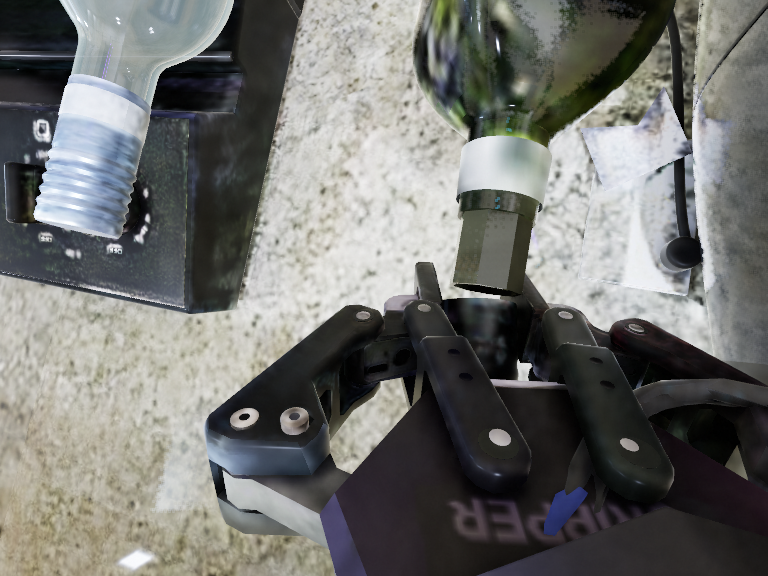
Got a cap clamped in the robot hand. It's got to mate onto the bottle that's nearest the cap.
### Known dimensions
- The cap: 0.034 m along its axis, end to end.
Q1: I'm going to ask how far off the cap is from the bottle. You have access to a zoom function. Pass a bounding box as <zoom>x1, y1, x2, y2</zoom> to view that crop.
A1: <zoom>390, 250, 550, 410</zoom>
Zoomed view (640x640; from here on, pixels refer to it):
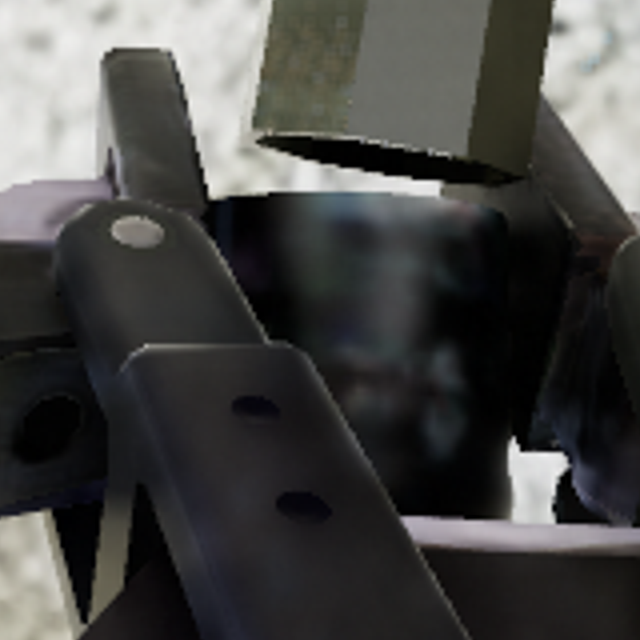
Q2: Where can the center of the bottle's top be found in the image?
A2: (377, 159)
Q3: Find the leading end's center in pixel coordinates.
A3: (335, 221)
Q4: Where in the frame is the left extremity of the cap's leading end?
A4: (169, 219)
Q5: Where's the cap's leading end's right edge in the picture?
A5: (507, 222)
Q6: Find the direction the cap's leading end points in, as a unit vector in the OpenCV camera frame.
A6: [0.04, -0.98, 0.20]
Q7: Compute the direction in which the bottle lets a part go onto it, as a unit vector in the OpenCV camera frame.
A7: [0.18, -0.98, 0.08]
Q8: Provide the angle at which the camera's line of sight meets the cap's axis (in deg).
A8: 80
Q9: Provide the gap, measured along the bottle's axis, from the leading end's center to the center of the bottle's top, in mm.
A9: 5
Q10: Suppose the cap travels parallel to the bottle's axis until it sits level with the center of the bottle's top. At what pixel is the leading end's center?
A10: (344, 164)
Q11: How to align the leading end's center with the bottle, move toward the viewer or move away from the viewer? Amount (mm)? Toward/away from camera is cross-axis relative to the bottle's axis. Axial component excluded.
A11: Unclear from this view: probably between 19 mm toward and 6 mm toward. I'd look again from closer, or from another side.
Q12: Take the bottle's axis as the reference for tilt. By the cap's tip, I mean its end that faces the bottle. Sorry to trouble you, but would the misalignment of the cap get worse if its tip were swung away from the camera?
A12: Yes
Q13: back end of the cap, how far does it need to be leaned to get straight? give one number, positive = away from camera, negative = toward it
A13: +5°
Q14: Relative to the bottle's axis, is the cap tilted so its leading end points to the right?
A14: no
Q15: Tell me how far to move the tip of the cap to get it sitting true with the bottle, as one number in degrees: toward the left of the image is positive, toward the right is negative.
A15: -9°
